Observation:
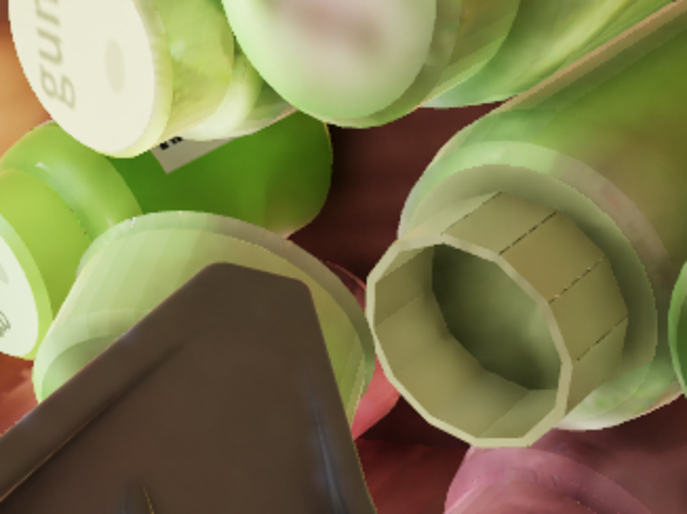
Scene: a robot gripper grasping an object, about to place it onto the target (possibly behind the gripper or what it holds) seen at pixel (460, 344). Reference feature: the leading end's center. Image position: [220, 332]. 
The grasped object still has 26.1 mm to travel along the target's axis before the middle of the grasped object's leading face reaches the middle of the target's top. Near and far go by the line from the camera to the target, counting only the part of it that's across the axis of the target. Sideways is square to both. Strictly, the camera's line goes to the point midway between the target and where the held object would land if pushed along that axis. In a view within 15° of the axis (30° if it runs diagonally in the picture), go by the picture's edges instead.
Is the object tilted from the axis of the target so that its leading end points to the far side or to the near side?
far side

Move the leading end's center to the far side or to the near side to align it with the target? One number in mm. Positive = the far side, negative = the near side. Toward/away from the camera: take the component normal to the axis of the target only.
-5.9

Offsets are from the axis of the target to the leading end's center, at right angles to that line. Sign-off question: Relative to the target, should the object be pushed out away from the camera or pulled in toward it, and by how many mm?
In toward the camera, 5.9 mm

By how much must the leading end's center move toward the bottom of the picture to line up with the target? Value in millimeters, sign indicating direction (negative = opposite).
19.1

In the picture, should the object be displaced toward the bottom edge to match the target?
Yes

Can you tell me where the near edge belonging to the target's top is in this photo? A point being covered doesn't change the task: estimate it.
[541, 295]

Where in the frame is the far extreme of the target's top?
[392, 386]

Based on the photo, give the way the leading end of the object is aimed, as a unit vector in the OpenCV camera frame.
[0.32, -0.71, 0.63]

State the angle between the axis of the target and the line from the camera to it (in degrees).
46 degrees

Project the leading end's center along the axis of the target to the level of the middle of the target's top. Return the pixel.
[350, 247]

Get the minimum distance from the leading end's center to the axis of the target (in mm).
20.0 mm
